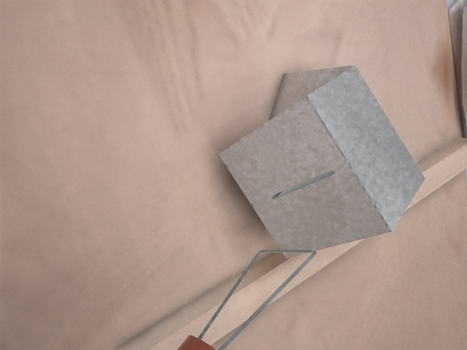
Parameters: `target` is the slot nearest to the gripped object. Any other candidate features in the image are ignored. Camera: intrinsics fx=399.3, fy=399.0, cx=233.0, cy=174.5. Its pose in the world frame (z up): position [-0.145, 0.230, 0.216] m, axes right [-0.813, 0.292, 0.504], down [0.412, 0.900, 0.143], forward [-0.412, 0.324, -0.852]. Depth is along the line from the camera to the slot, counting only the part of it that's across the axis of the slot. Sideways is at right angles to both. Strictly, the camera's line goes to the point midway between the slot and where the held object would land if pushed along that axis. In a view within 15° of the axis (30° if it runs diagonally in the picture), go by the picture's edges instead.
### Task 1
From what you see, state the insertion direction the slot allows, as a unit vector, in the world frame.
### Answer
[-0.94, 0.00, -0.33]
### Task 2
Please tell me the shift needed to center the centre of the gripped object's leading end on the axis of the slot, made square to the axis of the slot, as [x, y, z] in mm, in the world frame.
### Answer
[4.1, -9.5, -11.7]
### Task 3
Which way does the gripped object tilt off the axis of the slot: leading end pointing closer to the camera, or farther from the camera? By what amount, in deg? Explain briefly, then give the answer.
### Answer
If it were straight, the gripped object would be seen about 49° from end-on
It's seen about 67° from end-on
Its rear end leans 67 - 49 = 18° farther from the camera, so its leading end points closer to the camera
So: 18° closer
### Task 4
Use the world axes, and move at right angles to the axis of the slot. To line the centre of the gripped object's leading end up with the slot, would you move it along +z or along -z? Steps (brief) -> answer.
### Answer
Move right ≈ -15.2 mm, along [-0.21, 0.77, 0.60]
Move farther from the camera ≈ 3.5 mm, along [0.26, 0.64, -0.73]
z: -15.2 × 0.6 + 3.5 × -0.73 = -11.7 mm
So: -z
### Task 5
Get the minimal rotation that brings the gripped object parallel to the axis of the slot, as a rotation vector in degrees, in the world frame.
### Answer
[5, -10, -14]
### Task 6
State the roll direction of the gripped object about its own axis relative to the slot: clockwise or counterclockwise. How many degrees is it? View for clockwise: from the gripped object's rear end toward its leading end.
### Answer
1° clockwise
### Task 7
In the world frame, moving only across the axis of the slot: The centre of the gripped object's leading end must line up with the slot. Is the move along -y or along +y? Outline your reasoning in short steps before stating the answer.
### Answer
Move right ≈ -15.2 mm, along [-0.21, 0.77, 0.60]
Move farther from the camera ≈ 3.5 mm, along [0.26, 0.64, -0.73]
y: -15.2 × 0.77 + 3.5 × 0.64 = -9.5 mm
So: -y
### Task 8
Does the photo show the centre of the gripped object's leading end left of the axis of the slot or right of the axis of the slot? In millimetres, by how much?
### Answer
15.2 mm right
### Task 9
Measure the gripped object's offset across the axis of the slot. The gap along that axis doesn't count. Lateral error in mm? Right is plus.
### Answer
15.2 mm
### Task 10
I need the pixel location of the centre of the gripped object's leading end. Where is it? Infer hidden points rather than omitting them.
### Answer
(286, 249)
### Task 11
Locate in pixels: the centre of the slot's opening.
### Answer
(300, 186)
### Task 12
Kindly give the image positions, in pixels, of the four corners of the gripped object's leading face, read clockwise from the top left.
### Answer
(260, 249), (316, 247), (318, 250), (262, 251)
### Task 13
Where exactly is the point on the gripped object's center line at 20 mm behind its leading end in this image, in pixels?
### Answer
(256, 287)
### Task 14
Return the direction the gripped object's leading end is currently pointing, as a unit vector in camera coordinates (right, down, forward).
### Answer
[0.62, -0.64, 0.44]
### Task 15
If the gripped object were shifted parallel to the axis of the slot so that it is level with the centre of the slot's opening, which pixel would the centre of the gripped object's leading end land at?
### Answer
(327, 204)
